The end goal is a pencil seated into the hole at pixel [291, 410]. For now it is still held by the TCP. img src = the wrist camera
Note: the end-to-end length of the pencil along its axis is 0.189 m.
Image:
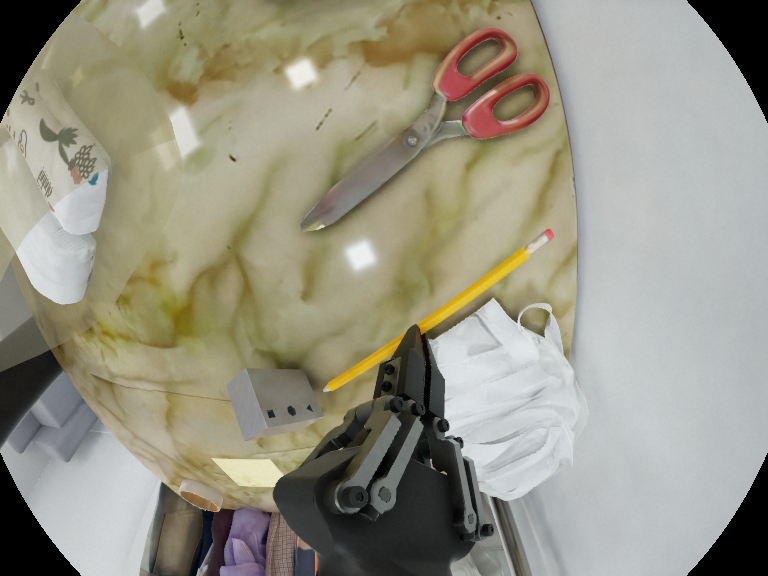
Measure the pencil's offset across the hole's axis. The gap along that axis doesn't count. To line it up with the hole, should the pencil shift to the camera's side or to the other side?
the camera's side
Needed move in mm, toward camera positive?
10 mm
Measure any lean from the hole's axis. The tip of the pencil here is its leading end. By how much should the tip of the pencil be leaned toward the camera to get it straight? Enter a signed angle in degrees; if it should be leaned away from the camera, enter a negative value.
8°
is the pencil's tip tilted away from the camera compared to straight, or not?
yes
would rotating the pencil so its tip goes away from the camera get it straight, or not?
no
